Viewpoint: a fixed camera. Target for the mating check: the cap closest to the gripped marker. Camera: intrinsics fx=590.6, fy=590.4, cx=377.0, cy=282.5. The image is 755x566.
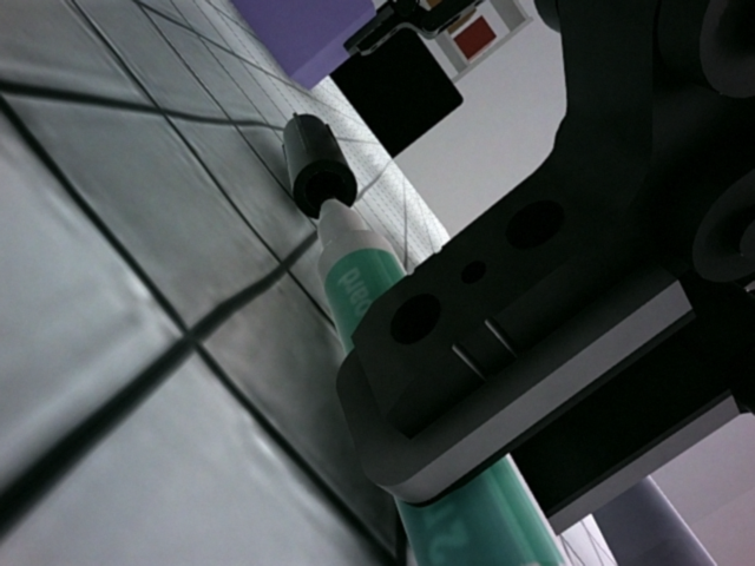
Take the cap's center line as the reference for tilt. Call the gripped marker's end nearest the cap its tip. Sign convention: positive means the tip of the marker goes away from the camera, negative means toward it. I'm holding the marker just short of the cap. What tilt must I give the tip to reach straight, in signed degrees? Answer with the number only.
3
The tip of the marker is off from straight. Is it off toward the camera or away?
toward
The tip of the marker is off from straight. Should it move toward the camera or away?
away
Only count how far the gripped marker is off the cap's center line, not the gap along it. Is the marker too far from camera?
No
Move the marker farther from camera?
Yes
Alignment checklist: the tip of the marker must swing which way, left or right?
right
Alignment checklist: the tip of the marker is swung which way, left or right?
left
